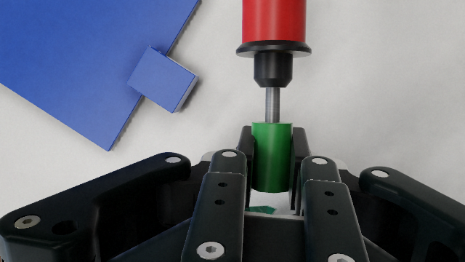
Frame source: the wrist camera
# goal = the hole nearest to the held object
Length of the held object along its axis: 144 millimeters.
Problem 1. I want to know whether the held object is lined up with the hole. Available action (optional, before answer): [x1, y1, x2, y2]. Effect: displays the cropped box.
[190, 72, 380, 262]
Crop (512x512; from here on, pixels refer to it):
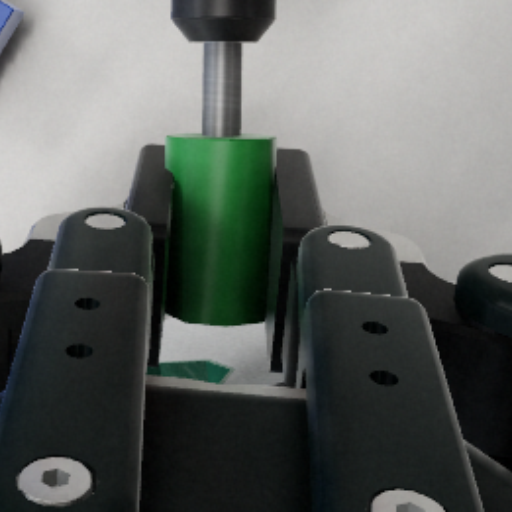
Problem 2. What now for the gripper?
Swing the held object's rear end 9° left, pivoting on its leading end. Shift the held object 10.2 mm left and 4.6 mm farther from the camera. Then slide it straight in.
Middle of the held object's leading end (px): (218, 313)
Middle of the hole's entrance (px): (164, 380)
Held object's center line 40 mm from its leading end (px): (222, 57)
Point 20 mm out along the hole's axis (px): (145, 259)
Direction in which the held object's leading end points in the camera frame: [-0.01, 1.00, 0.08]
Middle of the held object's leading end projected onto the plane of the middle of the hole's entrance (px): (228, 379)
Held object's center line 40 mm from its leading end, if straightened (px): (179, 60)
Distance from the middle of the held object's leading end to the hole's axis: 11.2 mm
